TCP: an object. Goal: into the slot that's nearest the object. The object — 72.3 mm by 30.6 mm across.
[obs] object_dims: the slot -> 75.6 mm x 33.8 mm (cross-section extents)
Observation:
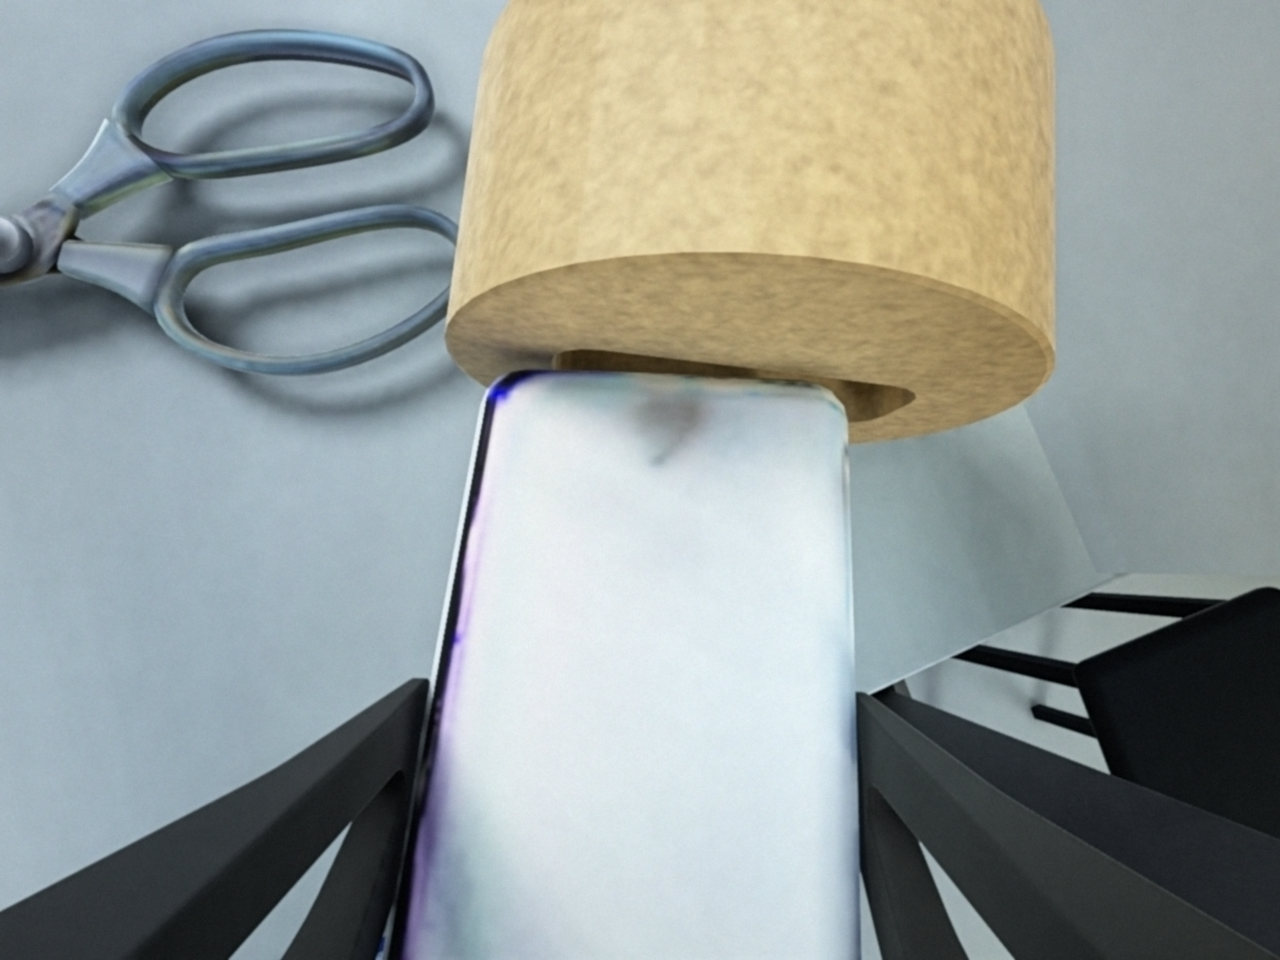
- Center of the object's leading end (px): (664, 392)
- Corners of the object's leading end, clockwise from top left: (505, 362), (827, 372), (808, 420), (530, 408)
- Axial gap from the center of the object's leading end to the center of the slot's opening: 2.3 mm
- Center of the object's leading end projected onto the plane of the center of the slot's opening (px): (665, 381)

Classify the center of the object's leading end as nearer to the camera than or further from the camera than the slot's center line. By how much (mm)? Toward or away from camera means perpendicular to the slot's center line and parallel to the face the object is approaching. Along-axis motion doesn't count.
3.5 mm nearer

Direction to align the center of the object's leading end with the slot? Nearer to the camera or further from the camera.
Further

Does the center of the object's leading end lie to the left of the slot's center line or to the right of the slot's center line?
Left

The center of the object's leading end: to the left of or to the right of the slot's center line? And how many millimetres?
13.5 mm left

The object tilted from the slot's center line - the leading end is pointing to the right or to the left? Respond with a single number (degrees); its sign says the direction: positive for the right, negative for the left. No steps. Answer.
-1.1

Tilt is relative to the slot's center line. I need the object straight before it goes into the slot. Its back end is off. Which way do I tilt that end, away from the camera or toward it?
Away from the camera.

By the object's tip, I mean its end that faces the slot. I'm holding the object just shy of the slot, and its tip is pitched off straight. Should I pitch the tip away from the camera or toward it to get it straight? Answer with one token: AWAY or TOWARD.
TOWARD

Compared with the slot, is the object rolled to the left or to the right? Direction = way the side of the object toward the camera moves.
Left

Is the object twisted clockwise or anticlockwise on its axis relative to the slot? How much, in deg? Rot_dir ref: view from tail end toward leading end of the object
10.7° anticlockwise
